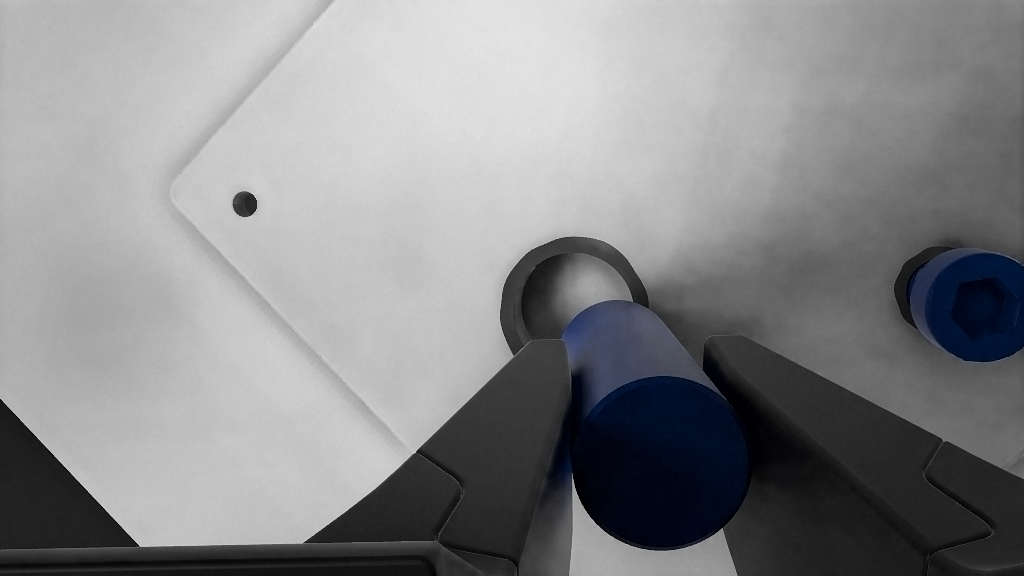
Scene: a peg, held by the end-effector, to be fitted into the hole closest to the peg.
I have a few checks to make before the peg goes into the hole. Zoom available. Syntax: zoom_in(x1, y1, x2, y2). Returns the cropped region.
zoom_in(520, 150, 920, 550)
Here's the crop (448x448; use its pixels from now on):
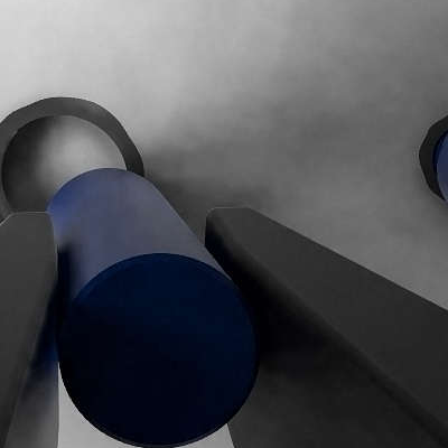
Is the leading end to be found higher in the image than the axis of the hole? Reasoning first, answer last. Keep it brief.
Leading end at (107, 232), hole at (59, 182)
Gap along the axis ≈ 2.8 mm
Pushed straight in, it lands at (108, 228)
Its miss has a component of 44.4 px toward the bottom of the picture
Scale that way ≈ 7.85 px/mm
Offset = 44.4 / 7.85 = 5.7 mm
Answer: No
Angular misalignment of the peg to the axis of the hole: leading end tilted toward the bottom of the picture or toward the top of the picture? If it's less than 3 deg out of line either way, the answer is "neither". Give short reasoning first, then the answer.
Leading end at (107, 232)
30 mm back along its center line: (134, 293)
If it were straight, that would be at (90, 287)
The difference has a component of 5.2 px toward the bottom of the picture
At about 10.14 px/mm, that's 5.2 / 10.14 = 0.5 mm
Its back end leans asin(0.5 / 30) = 1° that way, so its leading end points toward the top of the picture
Answer: neither
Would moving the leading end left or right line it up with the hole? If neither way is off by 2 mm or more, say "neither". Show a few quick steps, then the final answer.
Leading end at (107, 232), hole at (59, 182)
Gap along the axis ≈ 2.8 mm
Pushed straight in, it lands at (108, 228)
Its miss has a component of 49.6 px right
Scale that way ≈ 7.95 px/mm
Offset = 49.6 / 7.95 = 6.2 mm
Answer: Left
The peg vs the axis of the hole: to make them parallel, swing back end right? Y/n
No
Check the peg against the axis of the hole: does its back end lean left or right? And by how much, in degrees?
8 deg right
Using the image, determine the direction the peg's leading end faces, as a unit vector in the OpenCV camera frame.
[0.02, -0.13, 0.99]
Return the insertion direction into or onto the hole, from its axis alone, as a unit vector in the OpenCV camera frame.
[0.16, -0.11, 0.98]
